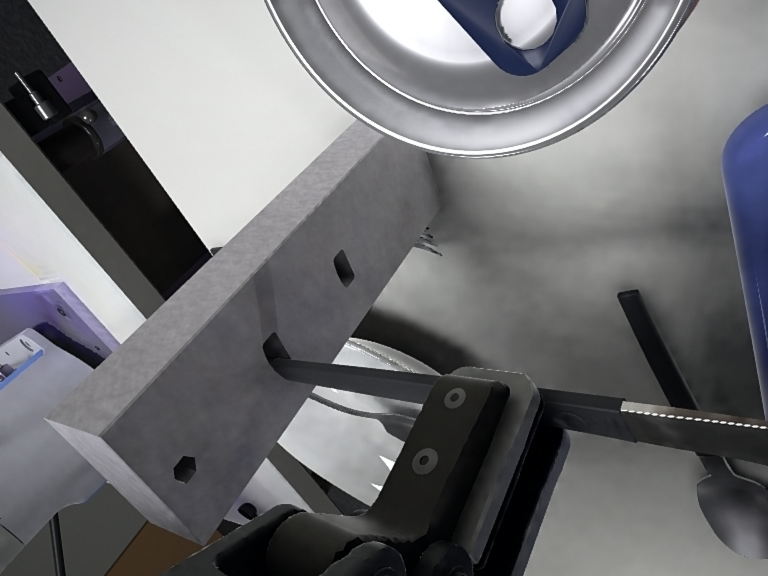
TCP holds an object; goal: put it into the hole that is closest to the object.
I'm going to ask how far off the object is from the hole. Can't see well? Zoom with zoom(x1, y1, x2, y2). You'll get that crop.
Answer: zoom(200, 300, 370, 470)
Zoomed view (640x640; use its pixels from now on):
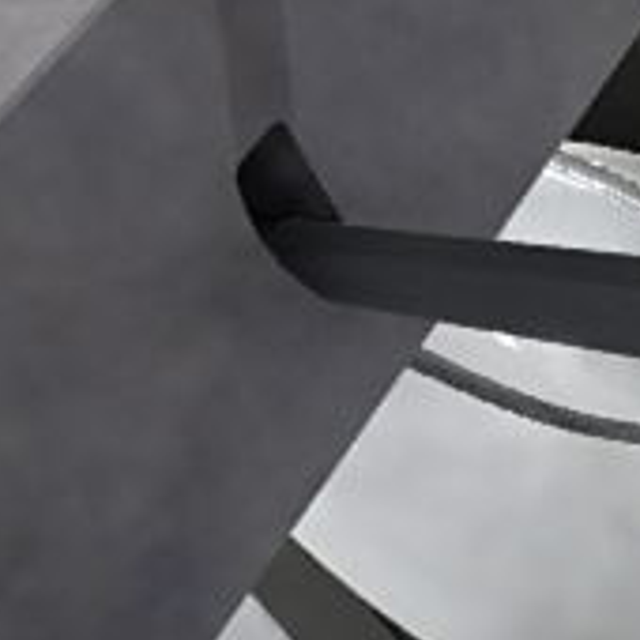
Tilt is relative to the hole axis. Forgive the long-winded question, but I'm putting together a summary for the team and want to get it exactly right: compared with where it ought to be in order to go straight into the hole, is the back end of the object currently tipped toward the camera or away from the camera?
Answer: Toward
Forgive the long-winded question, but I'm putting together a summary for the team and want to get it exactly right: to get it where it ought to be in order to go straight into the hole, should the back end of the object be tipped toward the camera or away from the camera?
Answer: Away
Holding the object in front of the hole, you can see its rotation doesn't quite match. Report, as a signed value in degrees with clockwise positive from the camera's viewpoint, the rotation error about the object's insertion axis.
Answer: -9 degrees
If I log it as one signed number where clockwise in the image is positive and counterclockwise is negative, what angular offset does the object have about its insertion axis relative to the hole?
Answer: -9°
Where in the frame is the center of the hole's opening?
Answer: [287, 205]
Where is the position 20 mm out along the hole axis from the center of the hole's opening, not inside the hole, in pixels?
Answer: [464, 231]
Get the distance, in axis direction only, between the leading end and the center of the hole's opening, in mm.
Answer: 2.3 mm
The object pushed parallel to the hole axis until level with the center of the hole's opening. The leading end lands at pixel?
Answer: [279, 257]
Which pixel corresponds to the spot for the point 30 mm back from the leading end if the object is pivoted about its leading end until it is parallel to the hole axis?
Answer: [577, 307]
